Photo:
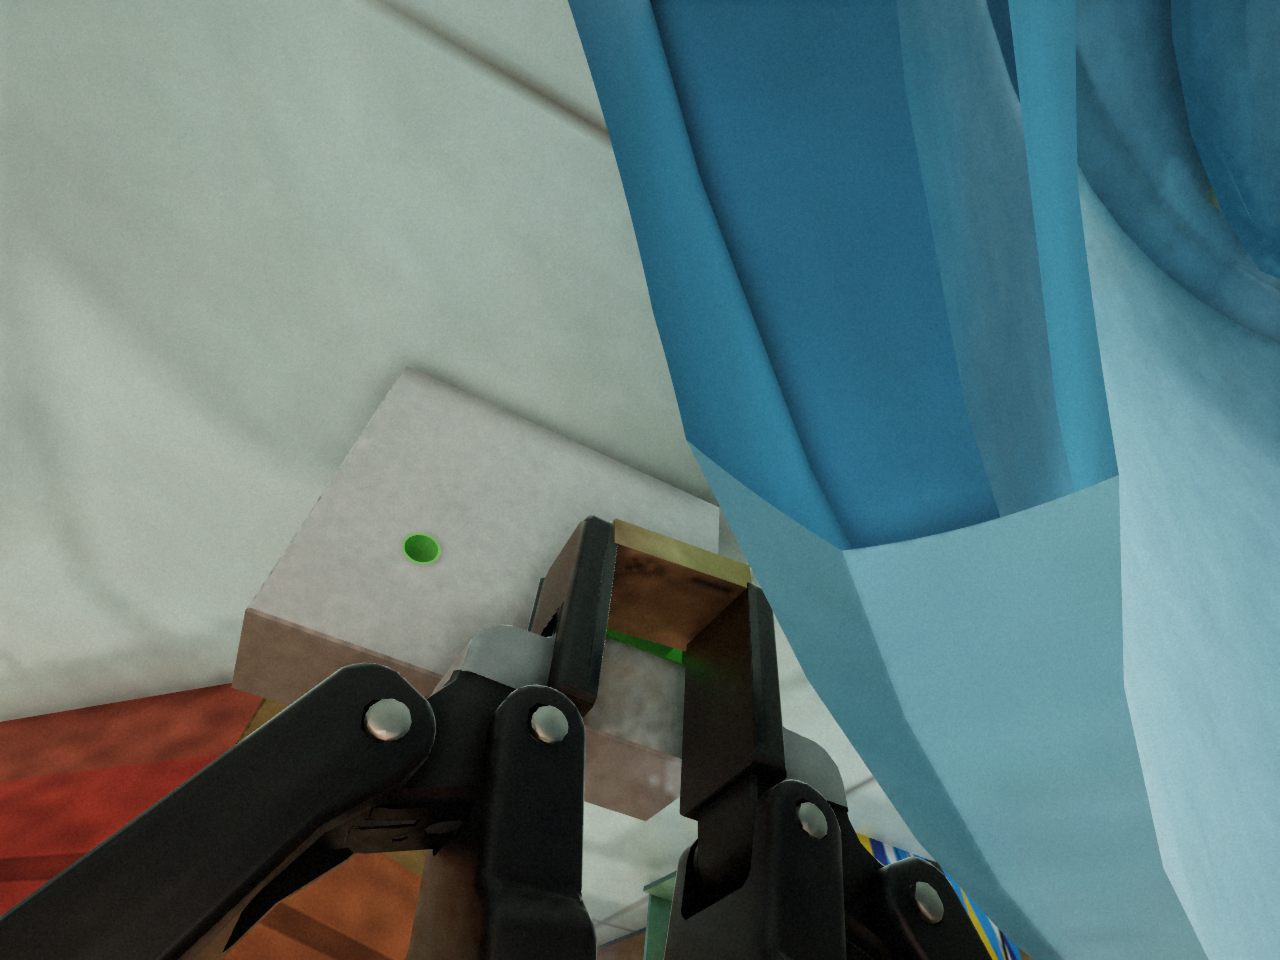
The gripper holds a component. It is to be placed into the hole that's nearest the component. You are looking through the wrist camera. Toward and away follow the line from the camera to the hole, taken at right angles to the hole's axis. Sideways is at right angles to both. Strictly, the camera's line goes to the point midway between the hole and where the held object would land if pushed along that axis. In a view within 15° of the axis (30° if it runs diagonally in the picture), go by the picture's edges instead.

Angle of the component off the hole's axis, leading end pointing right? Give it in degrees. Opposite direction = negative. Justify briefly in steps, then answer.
Leading end at (624, 621)
20 mm back along its center line: (674, 566)
If it were straight, that would be at (672, 565)
The difference has a component of 2.5 px right
At about 5.55 px/mm, that's 2.5 / 5.55 = 0.5 mm
Its back end leans asin(0.5 / 20) = 1° that way, so its leading end points left
Answer: -1
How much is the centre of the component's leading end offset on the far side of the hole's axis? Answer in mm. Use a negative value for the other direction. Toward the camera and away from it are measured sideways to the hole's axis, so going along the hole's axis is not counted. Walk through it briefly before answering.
Leading end at (624, 621), hole at (620, 626)
Gap along the axis ≈ 3.8 mm
Pushed straight in, it lands at (616, 630)
Its miss has a component of 6.5 px toward the camera
Scale that way ≈ 3.79 px/mm
Offset = 6.5 / 3.79 = 1.7 mm
Answer: -1.7
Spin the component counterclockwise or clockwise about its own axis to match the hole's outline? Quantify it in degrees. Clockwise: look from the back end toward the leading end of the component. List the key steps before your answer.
Across its leading end, its midline runs from (559, 601) to (684, 639)
Matched to the hole, that would run from (560, 595) to (684, 646)
So it's rolled about 7° counterclockwise
Answer: Clockwise, 7°
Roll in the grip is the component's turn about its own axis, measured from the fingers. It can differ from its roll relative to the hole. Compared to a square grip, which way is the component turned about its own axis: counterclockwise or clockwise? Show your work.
Across its leading end, its midline runs from (559, 601) to (684, 639)
Square in the fingers, that would run from (560, 595) to (684, 646)
So it's rolled about 7° counterclockwise
Answer: Counterclockwise
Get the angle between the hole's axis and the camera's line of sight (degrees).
41°
